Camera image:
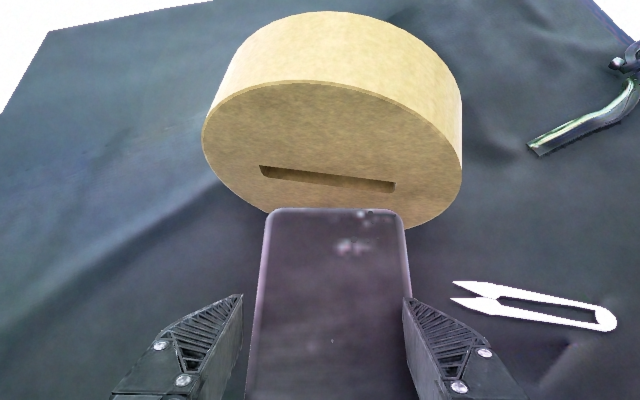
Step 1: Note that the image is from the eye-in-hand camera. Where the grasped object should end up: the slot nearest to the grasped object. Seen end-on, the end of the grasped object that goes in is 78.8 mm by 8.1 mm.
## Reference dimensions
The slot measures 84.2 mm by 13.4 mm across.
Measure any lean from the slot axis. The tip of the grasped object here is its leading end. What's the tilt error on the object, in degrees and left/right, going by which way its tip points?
9° left
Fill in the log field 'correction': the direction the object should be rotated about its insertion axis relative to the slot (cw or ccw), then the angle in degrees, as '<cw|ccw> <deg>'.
ccw 2
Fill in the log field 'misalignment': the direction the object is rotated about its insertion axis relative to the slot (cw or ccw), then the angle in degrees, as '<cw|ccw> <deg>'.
cw 2
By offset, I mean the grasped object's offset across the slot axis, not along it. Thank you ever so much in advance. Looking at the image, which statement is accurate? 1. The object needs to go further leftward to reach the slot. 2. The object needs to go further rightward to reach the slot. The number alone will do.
1
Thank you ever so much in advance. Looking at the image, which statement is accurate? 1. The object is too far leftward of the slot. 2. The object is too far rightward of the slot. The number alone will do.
2
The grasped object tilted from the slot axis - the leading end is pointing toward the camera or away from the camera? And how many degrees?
Away, 6 degrees
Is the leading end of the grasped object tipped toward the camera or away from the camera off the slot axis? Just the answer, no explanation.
Away
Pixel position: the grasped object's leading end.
(334, 210)
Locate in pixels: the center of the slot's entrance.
(326, 179)
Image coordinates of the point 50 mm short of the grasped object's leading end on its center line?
(334, 292)
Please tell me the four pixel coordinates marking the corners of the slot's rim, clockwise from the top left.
(258, 164), (397, 182), (394, 194), (262, 176)
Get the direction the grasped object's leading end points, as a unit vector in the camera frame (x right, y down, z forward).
[0.02, -0.83, 0.56]
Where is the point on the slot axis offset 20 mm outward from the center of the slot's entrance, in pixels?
(320, 207)
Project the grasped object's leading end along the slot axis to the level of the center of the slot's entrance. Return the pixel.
(339, 183)
